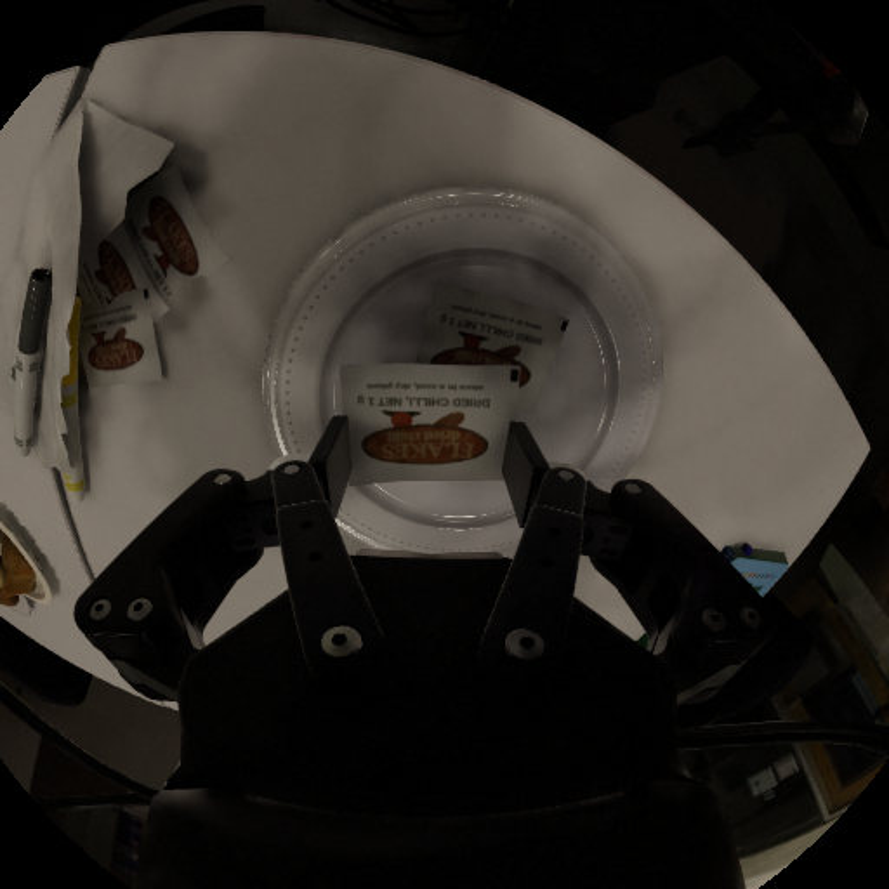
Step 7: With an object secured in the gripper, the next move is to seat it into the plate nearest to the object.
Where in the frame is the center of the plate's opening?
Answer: (479, 416)
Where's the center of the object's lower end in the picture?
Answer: (428, 425)
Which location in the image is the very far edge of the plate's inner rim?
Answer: (510, 549)
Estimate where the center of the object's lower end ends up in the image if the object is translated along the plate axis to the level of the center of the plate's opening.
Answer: (425, 401)
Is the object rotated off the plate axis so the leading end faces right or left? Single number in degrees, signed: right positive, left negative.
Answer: 2
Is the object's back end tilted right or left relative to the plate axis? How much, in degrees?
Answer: 2° left
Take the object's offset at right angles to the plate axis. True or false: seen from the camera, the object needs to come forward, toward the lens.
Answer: False
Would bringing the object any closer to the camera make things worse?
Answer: Yes
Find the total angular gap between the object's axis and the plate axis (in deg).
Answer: 4
